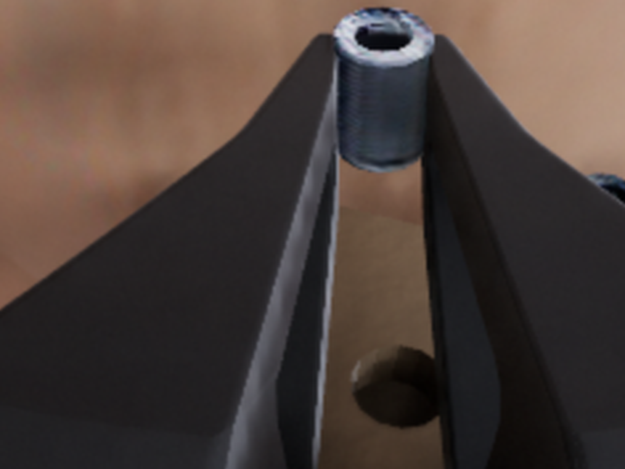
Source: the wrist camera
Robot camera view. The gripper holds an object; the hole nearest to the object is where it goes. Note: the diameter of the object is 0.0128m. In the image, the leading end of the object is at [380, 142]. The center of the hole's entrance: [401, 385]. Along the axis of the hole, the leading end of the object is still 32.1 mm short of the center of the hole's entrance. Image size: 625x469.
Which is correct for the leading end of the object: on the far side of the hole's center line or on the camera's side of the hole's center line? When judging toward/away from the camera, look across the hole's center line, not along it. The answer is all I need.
Far side
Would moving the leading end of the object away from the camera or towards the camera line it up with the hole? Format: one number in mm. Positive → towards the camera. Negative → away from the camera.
17.9
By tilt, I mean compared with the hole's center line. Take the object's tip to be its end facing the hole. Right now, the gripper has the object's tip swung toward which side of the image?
Right
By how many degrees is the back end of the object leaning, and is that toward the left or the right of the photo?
6°, toward the left.
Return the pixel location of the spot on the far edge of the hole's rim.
[408, 346]
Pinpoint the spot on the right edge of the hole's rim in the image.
[451, 394]
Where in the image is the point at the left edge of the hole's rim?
[350, 375]
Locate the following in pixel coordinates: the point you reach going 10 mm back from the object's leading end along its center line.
[381, 86]
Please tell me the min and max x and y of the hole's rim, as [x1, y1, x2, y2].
[351, 345, 451, 428]
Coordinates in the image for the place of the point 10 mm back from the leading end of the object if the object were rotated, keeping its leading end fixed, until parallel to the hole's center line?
[390, 87]
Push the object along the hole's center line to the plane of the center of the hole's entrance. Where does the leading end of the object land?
[355, 281]
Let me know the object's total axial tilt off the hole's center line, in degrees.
6
